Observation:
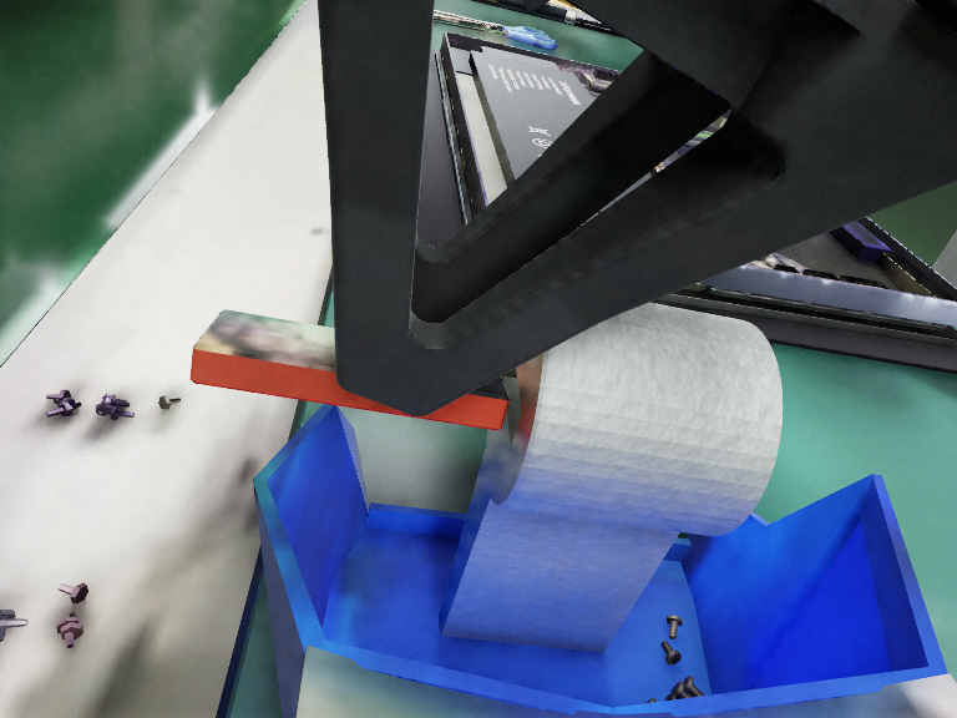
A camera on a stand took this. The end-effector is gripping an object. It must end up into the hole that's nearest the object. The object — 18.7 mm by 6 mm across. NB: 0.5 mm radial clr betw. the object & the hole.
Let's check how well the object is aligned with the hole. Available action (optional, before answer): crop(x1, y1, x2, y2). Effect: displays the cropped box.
crop(160, 230, 580, 650)
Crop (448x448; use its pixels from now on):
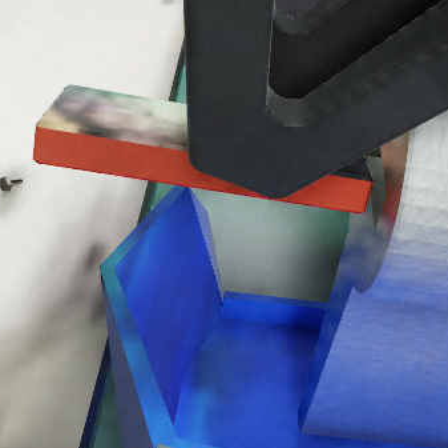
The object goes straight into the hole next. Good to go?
No. Twist the object 15° clockwise, as seen from its tail end. Then slide it straight in.
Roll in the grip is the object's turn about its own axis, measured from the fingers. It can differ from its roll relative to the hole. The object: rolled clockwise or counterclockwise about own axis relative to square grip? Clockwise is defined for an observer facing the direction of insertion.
Counterclockwise
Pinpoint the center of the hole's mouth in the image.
(375, 173)
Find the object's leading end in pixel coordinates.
(362, 172)
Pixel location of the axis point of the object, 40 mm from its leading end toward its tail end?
(99, 128)
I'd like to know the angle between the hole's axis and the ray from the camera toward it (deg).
78°
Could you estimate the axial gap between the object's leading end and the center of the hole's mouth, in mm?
2.2 mm
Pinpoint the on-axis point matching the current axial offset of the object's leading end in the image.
(362, 170)
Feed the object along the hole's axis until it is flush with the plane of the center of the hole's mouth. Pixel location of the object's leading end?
(375, 174)
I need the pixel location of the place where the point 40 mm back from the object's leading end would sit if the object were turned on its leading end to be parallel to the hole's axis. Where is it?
(100, 129)
